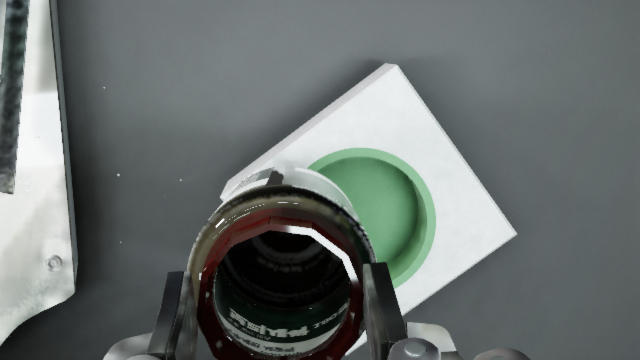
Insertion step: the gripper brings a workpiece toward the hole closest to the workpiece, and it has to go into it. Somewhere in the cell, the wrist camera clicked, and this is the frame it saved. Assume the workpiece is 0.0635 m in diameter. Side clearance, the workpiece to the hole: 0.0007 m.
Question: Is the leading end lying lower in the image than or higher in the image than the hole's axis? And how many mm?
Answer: lower, 0.7 mm
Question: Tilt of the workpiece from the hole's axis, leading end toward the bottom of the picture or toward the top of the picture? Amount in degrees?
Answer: down, 5°
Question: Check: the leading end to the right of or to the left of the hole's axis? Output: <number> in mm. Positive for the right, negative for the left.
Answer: -33.6
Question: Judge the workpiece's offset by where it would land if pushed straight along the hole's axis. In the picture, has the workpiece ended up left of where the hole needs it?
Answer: Yes
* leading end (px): (287, 235)
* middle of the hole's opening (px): (359, 224)
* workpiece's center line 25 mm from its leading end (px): (286, 246)
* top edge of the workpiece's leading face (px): (287, 168)
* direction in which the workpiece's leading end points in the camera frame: [-0.03, -0.10, 0.99]
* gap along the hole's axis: 15.7 mm
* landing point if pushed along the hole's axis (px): (288, 226)
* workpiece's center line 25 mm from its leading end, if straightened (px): (287, 250)
